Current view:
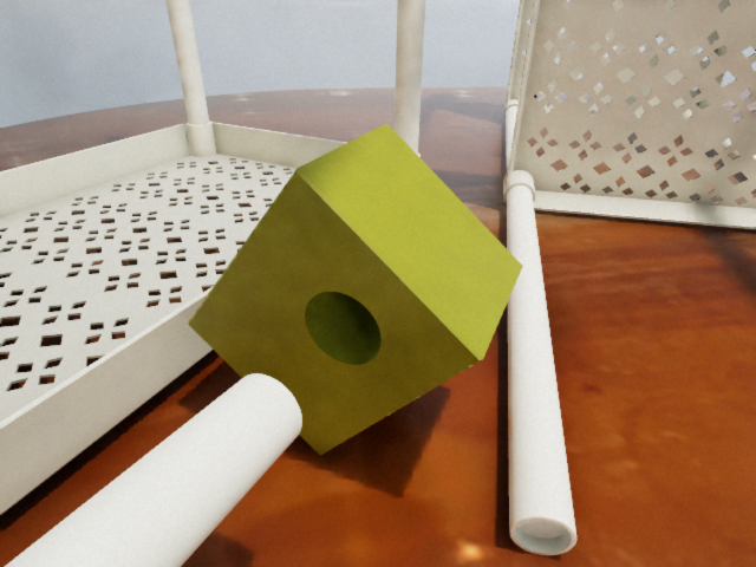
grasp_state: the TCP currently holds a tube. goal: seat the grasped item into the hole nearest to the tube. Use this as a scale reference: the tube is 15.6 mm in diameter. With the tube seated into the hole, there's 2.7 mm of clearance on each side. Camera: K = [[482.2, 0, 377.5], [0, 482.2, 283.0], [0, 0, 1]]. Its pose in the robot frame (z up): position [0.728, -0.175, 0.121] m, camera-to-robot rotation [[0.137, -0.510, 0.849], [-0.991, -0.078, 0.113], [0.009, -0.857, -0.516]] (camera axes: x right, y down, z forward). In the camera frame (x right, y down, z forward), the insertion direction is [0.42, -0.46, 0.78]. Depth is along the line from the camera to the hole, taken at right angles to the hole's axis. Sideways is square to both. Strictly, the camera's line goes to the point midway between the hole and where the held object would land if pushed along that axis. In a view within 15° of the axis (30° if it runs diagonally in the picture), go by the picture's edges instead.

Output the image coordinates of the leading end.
(269, 408)
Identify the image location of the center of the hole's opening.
(341, 329)
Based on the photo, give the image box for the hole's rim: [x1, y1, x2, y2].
[304, 291, 381, 364]
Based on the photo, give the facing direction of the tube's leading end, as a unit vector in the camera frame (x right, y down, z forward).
[0.40, -0.34, 0.85]
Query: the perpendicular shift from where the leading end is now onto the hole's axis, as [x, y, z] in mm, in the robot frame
[-0.1, -0.4, -0.1]
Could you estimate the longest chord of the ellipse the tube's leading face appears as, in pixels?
79 px
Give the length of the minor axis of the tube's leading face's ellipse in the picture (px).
53 px
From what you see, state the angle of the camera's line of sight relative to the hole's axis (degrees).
46°
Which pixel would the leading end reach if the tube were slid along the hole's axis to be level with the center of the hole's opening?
(340, 328)
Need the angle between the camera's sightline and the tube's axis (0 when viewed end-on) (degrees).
51°
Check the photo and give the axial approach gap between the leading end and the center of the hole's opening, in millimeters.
29 mm
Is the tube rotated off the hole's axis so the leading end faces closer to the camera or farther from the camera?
Farther
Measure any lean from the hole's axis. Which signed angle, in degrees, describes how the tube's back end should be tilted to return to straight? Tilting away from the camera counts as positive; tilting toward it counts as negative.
+7°
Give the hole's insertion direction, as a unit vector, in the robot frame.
[0.96, -0.29, 0.00]
